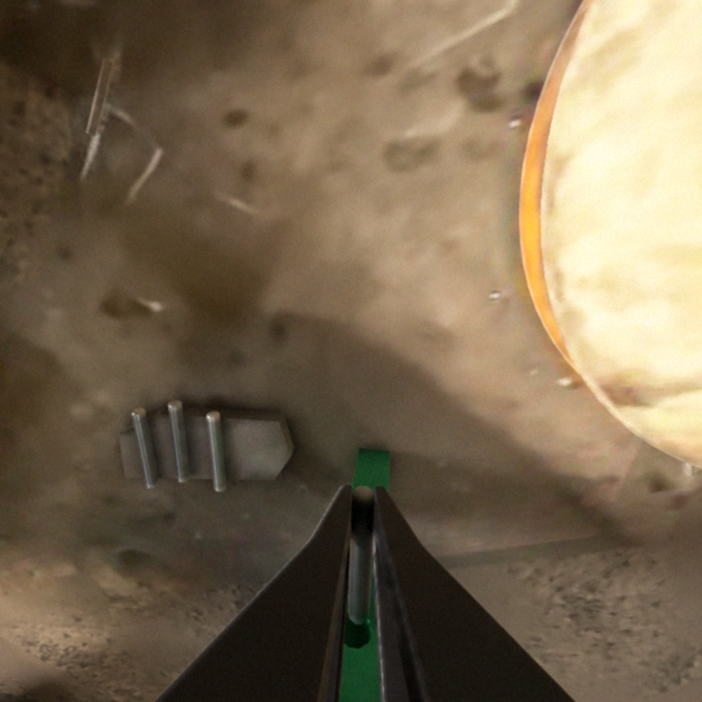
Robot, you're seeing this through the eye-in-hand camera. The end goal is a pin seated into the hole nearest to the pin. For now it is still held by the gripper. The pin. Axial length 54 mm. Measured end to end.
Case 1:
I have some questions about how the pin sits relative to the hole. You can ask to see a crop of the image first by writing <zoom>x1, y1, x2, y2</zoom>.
<zoom>300, 520, 440, 660</zoom>
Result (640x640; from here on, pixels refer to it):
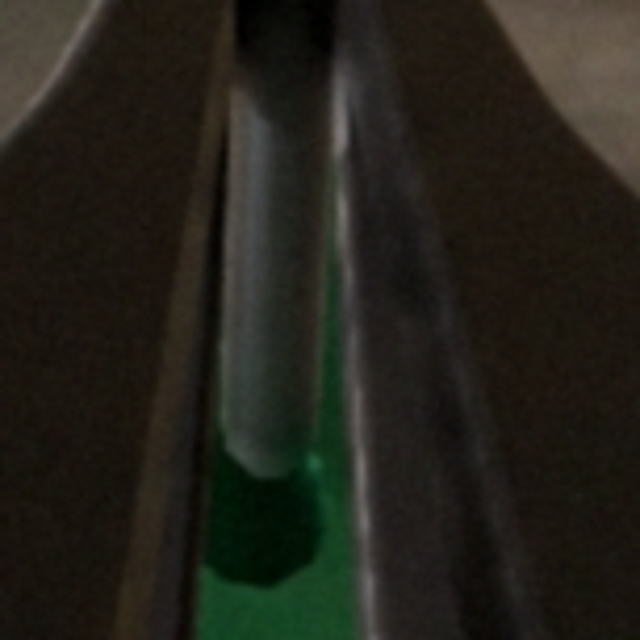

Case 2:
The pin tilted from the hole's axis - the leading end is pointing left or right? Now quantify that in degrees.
0°

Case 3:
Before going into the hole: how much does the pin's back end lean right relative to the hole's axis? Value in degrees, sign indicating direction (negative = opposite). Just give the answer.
0

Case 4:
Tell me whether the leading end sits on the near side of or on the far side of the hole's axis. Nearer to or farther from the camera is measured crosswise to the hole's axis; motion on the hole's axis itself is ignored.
far side

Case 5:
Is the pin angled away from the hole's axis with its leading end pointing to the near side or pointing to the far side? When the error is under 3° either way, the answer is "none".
none
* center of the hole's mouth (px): (254, 501)
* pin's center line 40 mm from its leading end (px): (284, 37)
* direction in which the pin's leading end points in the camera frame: [-0.02, 0.94, 0.34]
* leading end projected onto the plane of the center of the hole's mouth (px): (268, 458)
